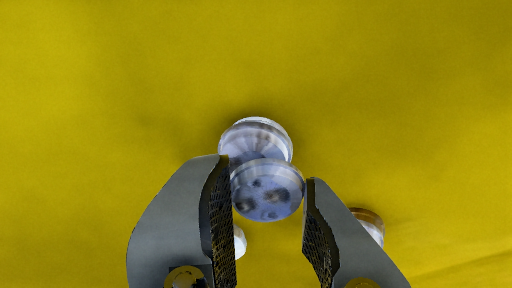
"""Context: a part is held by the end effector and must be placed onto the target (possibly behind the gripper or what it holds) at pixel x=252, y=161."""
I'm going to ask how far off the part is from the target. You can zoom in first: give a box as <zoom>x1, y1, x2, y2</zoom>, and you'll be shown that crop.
<zoom>190, 100, 350, 260</zoom>
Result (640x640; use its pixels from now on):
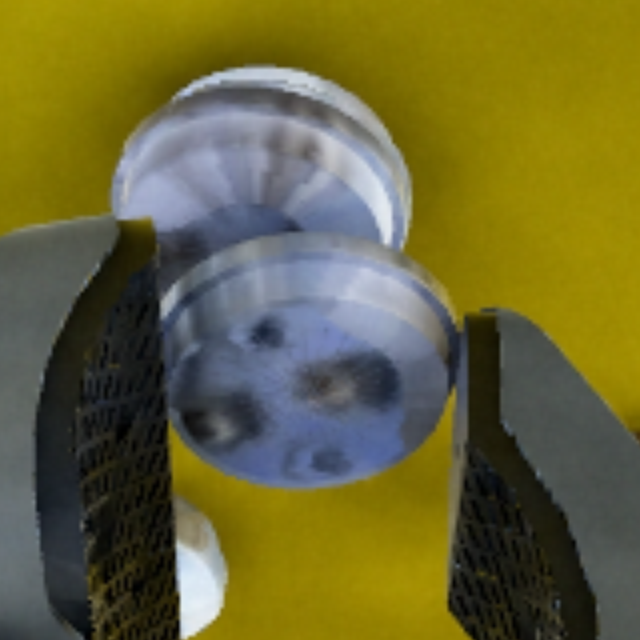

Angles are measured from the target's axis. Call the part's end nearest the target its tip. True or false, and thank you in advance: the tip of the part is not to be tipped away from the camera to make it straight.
True

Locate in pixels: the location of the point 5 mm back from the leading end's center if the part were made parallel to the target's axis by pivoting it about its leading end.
[297, 384]

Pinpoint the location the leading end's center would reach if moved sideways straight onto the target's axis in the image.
[239, 312]

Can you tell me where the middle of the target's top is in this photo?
[251, 245]

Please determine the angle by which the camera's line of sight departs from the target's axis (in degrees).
45.2 degrees

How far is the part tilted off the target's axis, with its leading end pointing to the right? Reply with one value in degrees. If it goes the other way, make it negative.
-8.8

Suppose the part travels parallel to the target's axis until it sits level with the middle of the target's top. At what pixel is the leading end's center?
[313, 273]

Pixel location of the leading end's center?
[303, 340]

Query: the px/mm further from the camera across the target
8.2

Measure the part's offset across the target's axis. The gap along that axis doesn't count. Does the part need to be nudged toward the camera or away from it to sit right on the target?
Toward it

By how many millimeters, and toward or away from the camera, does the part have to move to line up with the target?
2.1 mm toward the camera.

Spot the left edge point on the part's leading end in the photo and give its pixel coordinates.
[149, 331]

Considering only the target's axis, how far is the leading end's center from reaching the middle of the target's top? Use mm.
7.9 mm

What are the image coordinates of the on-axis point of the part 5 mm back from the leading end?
[306, 384]
